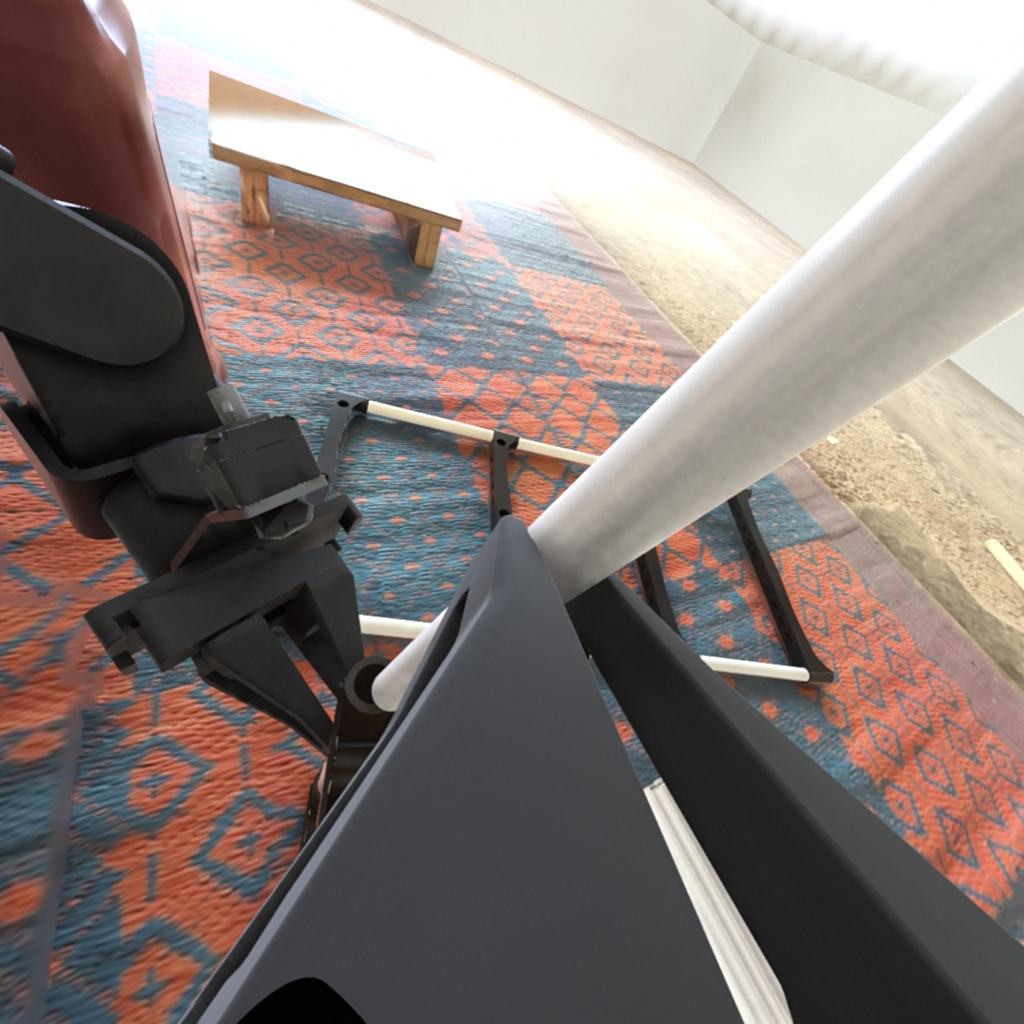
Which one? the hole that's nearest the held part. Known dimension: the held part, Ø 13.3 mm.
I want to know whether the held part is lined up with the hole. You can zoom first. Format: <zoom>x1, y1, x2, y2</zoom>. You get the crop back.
<zoom>340, 620, 480, 760</zoom>
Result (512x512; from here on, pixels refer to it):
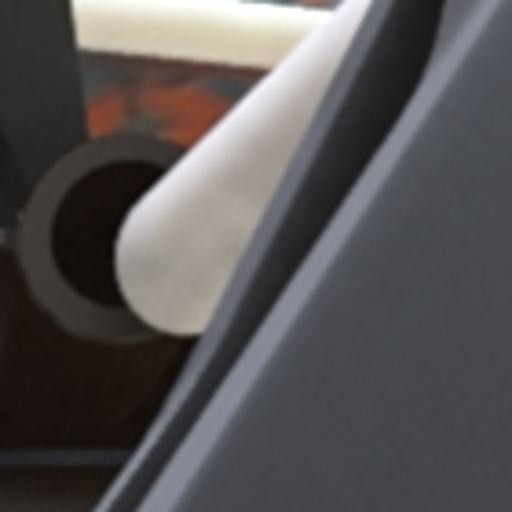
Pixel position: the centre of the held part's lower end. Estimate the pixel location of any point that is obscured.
(191, 254)
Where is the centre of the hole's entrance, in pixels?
(126, 232)
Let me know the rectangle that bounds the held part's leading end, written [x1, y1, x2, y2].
[116, 179, 263, 333]
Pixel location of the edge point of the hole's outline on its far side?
(160, 165)
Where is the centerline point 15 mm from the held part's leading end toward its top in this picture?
(235, 219)
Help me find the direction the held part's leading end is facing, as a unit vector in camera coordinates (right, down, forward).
[-0.45, 0.49, 0.75]
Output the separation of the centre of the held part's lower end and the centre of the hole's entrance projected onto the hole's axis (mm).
3
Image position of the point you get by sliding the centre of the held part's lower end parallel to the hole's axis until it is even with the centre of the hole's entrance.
(185, 265)
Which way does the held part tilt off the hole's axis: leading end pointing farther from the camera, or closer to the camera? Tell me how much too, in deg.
5° farther
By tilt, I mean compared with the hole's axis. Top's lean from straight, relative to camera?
5° toward the camera.
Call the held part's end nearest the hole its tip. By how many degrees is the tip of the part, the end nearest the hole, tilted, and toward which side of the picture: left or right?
7° to the left
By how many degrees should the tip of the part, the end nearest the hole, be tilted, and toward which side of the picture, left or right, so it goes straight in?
7° to the right
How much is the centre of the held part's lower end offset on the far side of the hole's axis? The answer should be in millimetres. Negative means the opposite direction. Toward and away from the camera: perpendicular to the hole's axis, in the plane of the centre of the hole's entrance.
-1
